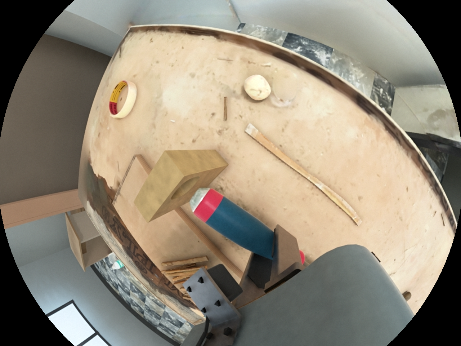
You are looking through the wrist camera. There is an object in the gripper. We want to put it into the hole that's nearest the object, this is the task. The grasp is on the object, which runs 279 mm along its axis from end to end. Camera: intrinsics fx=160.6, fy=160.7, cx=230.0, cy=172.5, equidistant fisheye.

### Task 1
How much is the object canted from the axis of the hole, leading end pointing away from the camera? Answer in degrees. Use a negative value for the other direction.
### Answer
-6

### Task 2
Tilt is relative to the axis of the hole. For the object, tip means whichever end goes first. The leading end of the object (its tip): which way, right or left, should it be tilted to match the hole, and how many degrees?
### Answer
Right, 14°

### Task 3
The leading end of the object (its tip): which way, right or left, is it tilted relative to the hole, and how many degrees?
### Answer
Left, 14°

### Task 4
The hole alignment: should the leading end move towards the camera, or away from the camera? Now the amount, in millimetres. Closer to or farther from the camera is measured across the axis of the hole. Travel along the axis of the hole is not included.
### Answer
Hard to tell from this view: somewhere between 3.0 mm towards and 14.0 mm away. A closer look or another angle would help.

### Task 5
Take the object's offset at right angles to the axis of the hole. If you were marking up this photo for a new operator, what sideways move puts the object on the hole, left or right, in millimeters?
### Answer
Left, 2.6 mm

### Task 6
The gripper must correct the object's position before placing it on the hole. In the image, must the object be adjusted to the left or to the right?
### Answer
To the left

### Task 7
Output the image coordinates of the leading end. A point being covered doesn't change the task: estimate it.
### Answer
(193, 194)

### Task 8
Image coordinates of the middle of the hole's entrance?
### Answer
(185, 188)

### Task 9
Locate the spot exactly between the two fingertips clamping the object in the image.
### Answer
(274, 244)

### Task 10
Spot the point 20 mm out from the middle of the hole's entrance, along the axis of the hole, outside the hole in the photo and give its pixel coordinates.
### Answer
(197, 203)

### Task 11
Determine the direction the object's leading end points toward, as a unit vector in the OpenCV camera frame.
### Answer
[-0.81, -0.59, -0.03]
